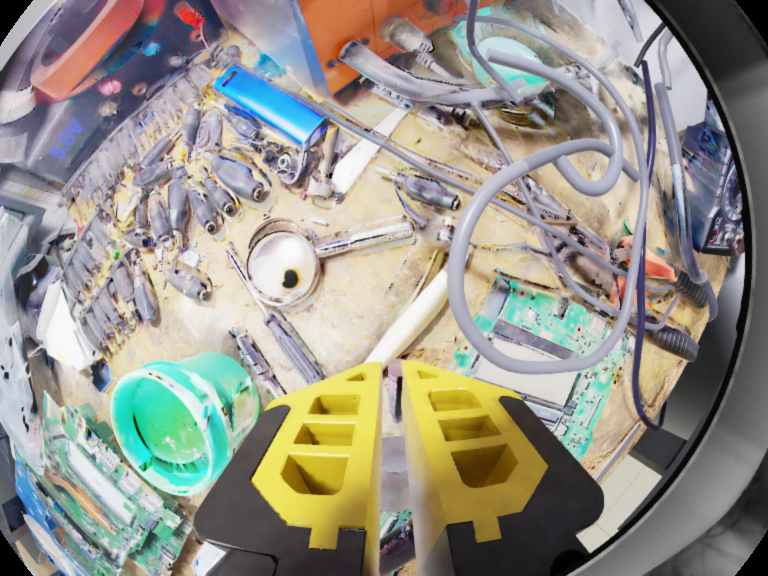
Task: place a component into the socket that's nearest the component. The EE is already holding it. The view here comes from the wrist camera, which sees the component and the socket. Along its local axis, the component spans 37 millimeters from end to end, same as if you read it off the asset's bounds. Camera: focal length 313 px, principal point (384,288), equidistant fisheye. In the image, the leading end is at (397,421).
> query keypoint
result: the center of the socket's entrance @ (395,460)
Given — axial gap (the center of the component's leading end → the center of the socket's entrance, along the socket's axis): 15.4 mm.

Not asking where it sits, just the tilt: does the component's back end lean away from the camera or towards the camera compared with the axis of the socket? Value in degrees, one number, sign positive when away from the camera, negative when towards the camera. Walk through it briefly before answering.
Leading end at (397,421)
30 mm back along its center line: (398,379)
If it were straight, that would be at (401,367)
The difference has a component of 11.5 px towards the camera
At about 2.23 px/mm, that's 11.5 / 2.23 = 5.2 mm
Its back end leans asin(5.2 / 30) = 10° that way, so its leading end points away from the camera
Answer: -10
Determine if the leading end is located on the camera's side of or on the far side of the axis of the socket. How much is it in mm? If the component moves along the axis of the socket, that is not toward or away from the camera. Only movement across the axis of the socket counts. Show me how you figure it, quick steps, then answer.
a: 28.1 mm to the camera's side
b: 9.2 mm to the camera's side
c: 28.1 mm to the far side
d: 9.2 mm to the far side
Leading end at (397,421), socket at (395,460)
Gap along the axis ≈ 15.4 mm
Pushed straight in, it lands at (395,442)
Its miss has a component of 18.5 px away from the camera
Scale that way ≈ 2.01 px/mm
Offset = 18.5 / 2.01 = 9.2 mm
Answer: d
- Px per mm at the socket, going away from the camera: 2.1
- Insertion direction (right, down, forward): [-0.02, 0.87, 0.50]
